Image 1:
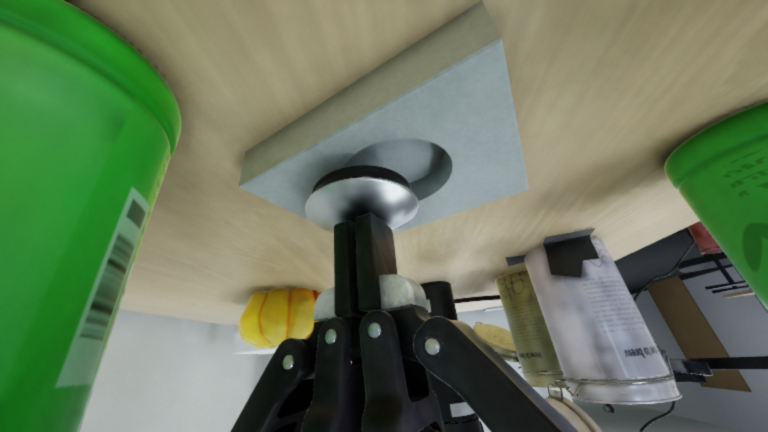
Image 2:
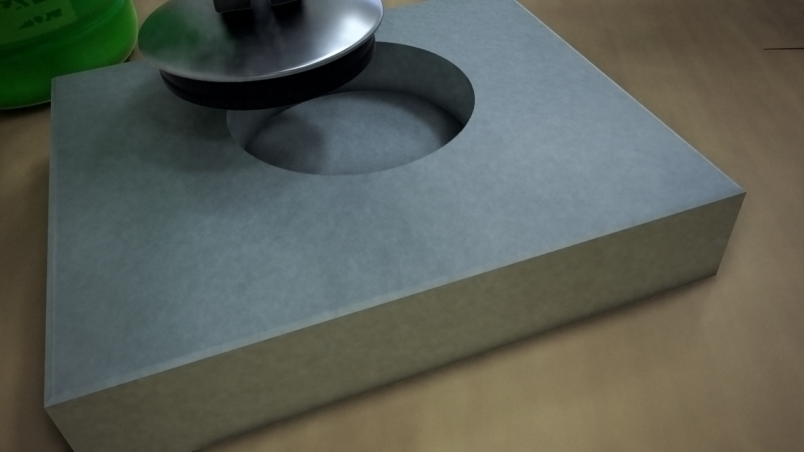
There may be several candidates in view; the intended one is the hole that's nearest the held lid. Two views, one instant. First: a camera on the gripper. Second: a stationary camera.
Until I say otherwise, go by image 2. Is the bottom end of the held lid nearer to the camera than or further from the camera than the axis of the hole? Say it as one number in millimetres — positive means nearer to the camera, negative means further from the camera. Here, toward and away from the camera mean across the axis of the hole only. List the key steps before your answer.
Image 2: leading end at (269, 54), hole at (350, 99)
Image 1: leading end at (362, 196), hole at (396, 178)
Let g be the gap along the axis, d the offset away from image 2's camera, and s the offset to the right in image 2
s ≈ -15.9 mm
In image 2 it looks 11.2 mm out along the axis: 0.85 g + 0.52 d + 0.03 s = 11.2
In image 1 it looks 5.9 mm out along the axis: 0.81 g - 0.57 d - 0.13 s = 5.9
Solving: g = 9.5 mm, d = 6.8 mm
So: -6.8
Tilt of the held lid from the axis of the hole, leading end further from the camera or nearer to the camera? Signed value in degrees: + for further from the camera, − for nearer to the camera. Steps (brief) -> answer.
Leading end at (269, 54)
10 mm back along its center line: (260, 10)
If it were straight, that would be at (261, 10)
The difference has a component of 0.3 px further from the camera
At about 2.05 px/mm, that's 0.3 / 2.05 = 0.1 mm
Its rear end leans asin(0.1 / 10) = 1° that way, so its leading end points nearer to the camera
So: -1
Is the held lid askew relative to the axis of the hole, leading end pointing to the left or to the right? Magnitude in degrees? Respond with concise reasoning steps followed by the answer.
Leading end at (269, 54)
10 mm back along its center line: (260, 10)
If it were straight, that would be at (261, 10)
The difference has a component of 0.6 px to the left
At about 4.9 px/mm, that's 0.6 / 4.9 = 0.1 mm
Its rear end leans asin(0.1 / 10) = 1° that way, so its leading end points to the right
So: right, 1°
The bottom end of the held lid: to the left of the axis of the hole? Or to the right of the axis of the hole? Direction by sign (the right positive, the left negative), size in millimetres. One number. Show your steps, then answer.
Leading end at (269, 54), hole at (350, 99)
Gap along the axis ≈ 9.5 mm
Pushed straight in, it lands at (277, 93)
Its miss has a component of 72.0 px to the left
Scale that way ≈ 4.52 px/mm
Offset = 72.0 / 4.52 = 15.9 mm
So: -15.9
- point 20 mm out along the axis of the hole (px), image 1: (402, 214)
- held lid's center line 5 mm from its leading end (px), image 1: (362, 205)
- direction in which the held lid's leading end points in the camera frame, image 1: [-0.08, -0.87, 0.48]
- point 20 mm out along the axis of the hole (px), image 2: (341, 13)
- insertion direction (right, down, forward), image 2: [0.05, 0.74, 0.67]
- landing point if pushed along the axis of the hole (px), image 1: (361, 180)
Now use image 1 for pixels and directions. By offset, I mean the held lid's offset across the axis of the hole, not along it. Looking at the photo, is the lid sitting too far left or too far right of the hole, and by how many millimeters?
Too far left, 17.3 mm
